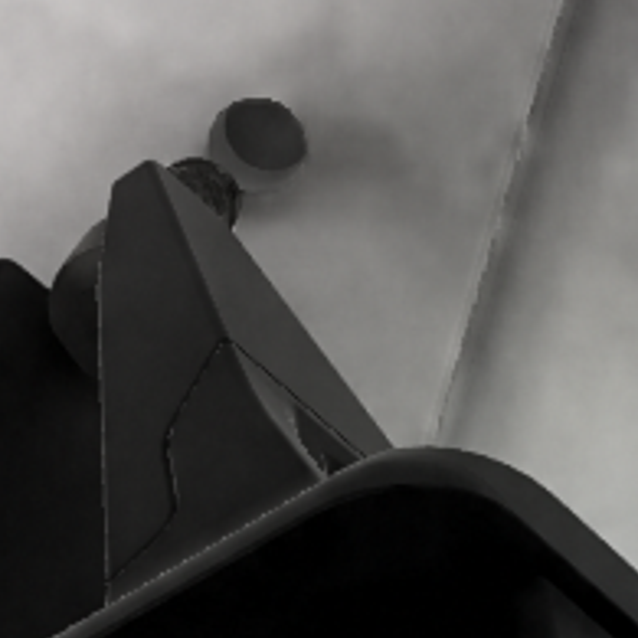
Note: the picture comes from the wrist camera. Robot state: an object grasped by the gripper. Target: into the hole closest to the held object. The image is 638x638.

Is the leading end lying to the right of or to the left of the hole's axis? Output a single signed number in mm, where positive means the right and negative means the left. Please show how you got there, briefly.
Leading end at (198, 197), hole at (256, 145)
Gap along the axis ≈ 2.2 mm
Pushed straight in, it lands at (202, 192)
Its miss has a component of 54.0 px to the left
Scale that way ≈ 10.72 px/mm
Offset = 54.0 / 10.72 = 5.0 mm
Final answer: -5.0
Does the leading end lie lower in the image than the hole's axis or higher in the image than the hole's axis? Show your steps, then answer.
Leading end at (198, 197), hole at (256, 145)
Gap along the axis ≈ 2.2 mm
Pushed straight in, it lands at (202, 192)
Its miss has a component of 49.6 px toward the bottom of the picture
Scale that way ≈ 10.56 px/mm
Offset = 49.6 / 10.56 = 4.7 mm
Final answer: lower
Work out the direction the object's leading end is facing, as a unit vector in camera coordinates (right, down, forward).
[0.27, -0.26, 0.93]
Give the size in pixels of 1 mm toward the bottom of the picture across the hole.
10.6
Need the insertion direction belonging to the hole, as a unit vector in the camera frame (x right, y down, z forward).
[0.22, -0.15, 0.96]
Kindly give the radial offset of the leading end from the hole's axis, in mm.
6.9 mm
